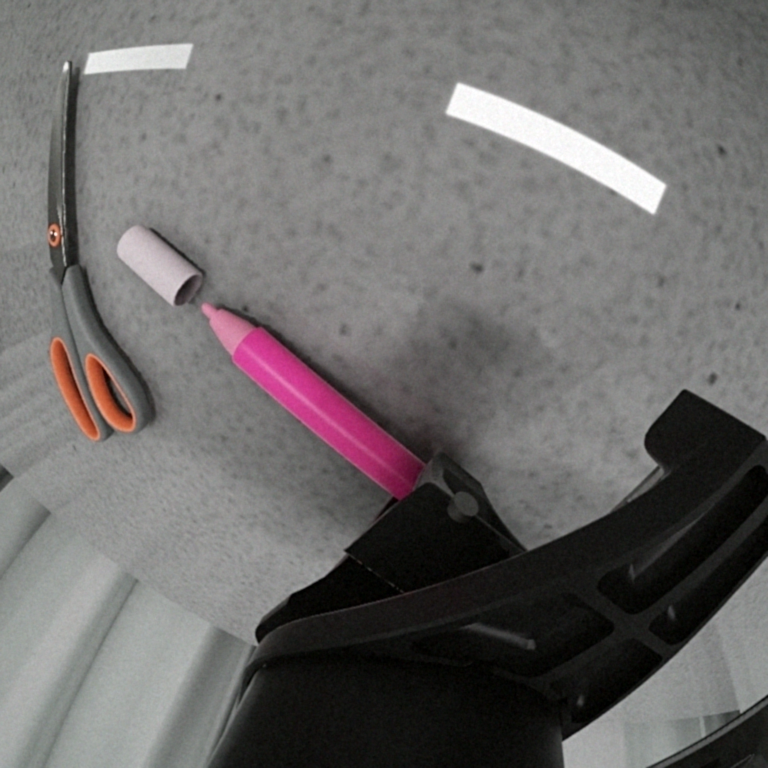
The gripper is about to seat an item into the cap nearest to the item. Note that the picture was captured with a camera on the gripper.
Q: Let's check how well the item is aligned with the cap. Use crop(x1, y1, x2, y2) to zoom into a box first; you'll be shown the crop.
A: crop(150, 250, 290, 390)
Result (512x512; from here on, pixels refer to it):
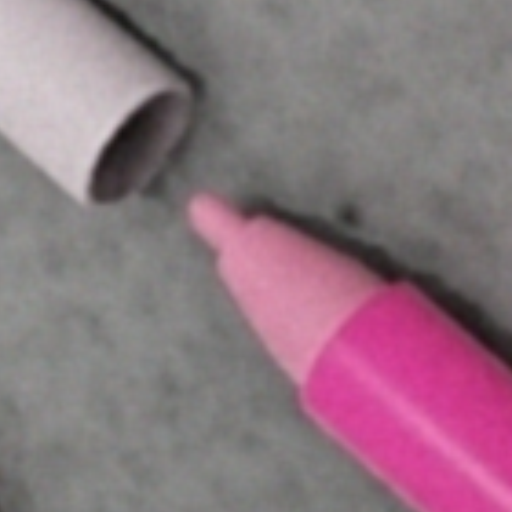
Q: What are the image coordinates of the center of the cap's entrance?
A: [138, 147]
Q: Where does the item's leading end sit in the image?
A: [198, 203]
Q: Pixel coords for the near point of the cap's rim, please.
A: [116, 128]
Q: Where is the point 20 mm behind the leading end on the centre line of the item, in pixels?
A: [336, 327]
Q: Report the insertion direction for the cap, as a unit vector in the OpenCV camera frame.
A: [-0.77, -0.62, -0.13]
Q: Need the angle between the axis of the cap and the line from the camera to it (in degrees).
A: 66°
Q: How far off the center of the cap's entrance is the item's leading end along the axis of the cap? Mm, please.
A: 9.9 mm
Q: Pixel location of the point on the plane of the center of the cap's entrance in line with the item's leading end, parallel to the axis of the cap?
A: [131, 146]
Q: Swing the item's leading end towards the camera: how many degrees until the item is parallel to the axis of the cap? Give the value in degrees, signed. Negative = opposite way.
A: +4
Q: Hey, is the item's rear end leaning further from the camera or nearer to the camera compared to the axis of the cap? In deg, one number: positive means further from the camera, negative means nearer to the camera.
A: -4
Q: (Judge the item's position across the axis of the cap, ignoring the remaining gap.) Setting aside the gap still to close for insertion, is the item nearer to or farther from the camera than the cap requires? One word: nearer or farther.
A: nearer
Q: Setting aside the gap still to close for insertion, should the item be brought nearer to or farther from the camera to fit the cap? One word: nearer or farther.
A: farther
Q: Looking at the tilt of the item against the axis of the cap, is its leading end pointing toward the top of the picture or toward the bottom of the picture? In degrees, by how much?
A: Up, 2°
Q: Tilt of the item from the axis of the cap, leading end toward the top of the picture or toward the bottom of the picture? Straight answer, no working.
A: Up
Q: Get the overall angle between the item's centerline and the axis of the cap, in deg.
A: 5°
